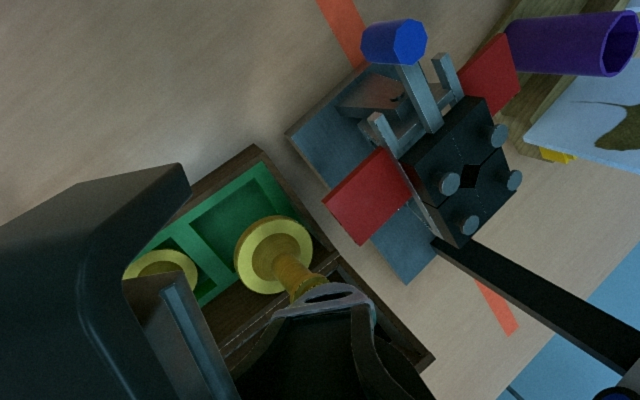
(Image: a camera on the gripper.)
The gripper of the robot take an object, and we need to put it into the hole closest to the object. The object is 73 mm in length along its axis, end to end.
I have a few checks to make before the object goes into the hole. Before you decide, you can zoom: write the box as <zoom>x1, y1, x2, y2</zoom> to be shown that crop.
<zoom>120, 150, 350, 380</zoom>
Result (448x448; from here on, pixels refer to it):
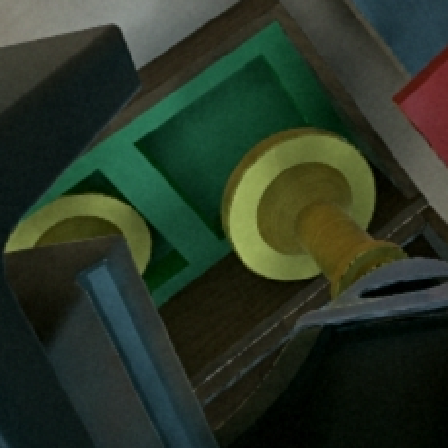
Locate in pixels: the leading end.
(297, 200)
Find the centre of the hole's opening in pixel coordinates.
(240, 150)
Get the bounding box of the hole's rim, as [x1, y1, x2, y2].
[131, 51, 333, 241]
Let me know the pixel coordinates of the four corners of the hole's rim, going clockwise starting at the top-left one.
(131, 143), (262, 51), (333, 156), (220, 241)
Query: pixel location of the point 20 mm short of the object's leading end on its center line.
(327, 233)
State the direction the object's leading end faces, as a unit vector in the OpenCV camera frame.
[-0.47, -0.26, 0.84]
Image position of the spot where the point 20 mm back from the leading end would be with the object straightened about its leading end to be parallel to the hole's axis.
(325, 240)
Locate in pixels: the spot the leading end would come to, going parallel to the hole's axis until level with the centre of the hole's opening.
(259, 147)
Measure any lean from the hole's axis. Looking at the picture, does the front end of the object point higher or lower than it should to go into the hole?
lower
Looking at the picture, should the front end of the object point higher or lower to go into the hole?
higher
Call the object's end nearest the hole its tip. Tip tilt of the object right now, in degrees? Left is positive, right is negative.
+2°
